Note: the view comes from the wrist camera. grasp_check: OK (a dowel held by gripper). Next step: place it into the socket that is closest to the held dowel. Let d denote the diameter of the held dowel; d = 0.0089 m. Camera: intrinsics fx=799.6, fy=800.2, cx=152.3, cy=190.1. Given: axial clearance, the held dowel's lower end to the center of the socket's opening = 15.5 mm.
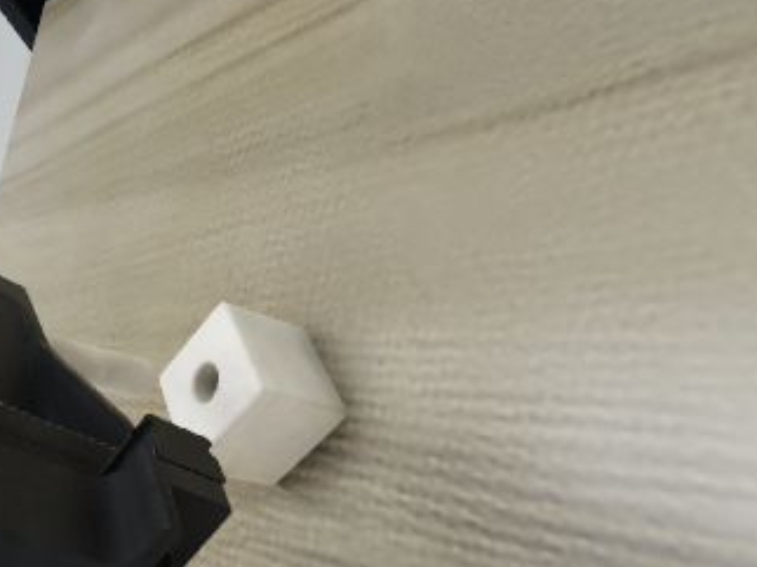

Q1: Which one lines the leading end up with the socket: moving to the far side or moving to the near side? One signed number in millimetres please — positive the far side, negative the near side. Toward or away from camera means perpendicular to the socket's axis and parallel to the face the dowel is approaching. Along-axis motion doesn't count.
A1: -2.6

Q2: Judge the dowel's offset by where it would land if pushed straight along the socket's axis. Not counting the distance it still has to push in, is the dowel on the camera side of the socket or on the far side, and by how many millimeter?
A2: On the far side, 2.6 mm.

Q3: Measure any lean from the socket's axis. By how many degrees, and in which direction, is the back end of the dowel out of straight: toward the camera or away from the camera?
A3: 10.8°, toward the camera

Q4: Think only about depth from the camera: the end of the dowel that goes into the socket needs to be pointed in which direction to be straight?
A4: Toward the camera
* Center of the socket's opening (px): (203, 382)
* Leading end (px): (142, 379)
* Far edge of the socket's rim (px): (191, 379)
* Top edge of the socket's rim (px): (208, 360)
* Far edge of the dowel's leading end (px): (130, 375)
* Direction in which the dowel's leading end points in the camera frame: [0.70, 0.32, 0.64]
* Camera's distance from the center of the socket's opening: 19.9 cm
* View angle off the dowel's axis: 46.9°
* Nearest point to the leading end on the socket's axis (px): (151, 368)
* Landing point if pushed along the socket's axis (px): (194, 392)
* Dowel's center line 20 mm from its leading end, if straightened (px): (68, 360)
